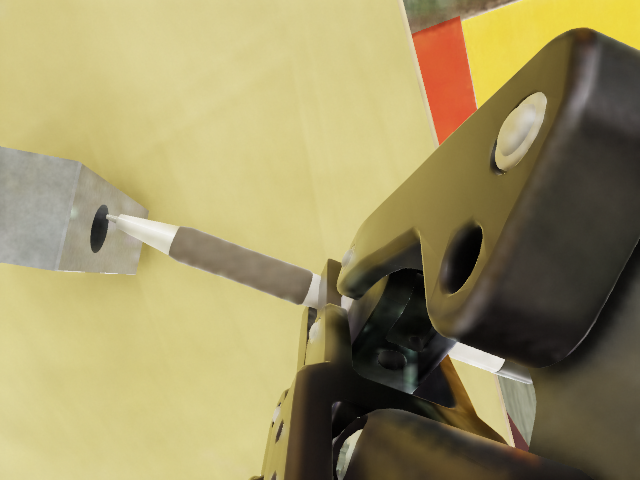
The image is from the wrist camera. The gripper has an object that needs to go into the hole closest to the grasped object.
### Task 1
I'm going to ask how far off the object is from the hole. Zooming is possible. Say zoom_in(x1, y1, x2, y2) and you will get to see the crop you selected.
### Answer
zoom_in(40, 150, 250, 360)
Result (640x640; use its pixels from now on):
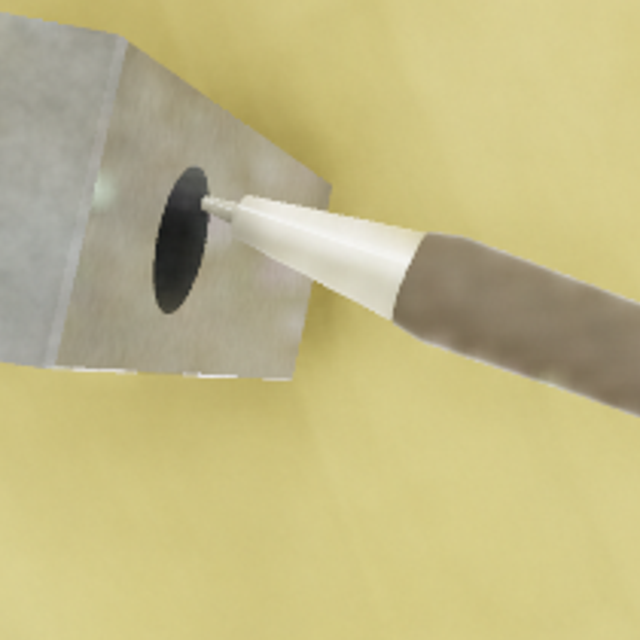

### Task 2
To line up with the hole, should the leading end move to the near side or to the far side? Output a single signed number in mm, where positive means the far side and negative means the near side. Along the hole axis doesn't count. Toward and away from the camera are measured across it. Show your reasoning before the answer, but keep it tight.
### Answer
Leading end at (204, 203), hole at (182, 239)
Gap along the axis ≈ 2.3 mm
Pushed straight in, it lands at (176, 198)
Its miss has a component of 13.9 px to the near side
Scale that way ≈ 3.74 px/mm
Offset = 13.9 / 3.74 = 3.7 mm
=> 3.7

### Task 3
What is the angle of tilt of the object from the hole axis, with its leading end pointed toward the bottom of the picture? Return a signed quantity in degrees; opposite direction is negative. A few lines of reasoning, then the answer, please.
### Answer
Leading end at (204, 203)
30 mm back along its center line: (533, 321)
If it were straight, that would be at (550, 263)
The difference has a component of 60.2 px toward the bottom of the picture
At about 11.14 px/mm, that's 60.2 / 11.14 = 5.4 mm
Its back end leans asin(5.4 / 30) = 10° that way, so its leading end points toward the top of the picture
=> -10

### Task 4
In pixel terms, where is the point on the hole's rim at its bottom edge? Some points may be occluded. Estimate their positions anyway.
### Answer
(168, 314)

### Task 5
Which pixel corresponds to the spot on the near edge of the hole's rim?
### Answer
(156, 236)

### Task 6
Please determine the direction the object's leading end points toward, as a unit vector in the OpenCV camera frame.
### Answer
[-0.93, -0.35, -0.13]

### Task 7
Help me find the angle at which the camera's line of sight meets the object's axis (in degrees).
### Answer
74

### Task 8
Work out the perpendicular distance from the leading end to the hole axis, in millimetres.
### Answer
5.1
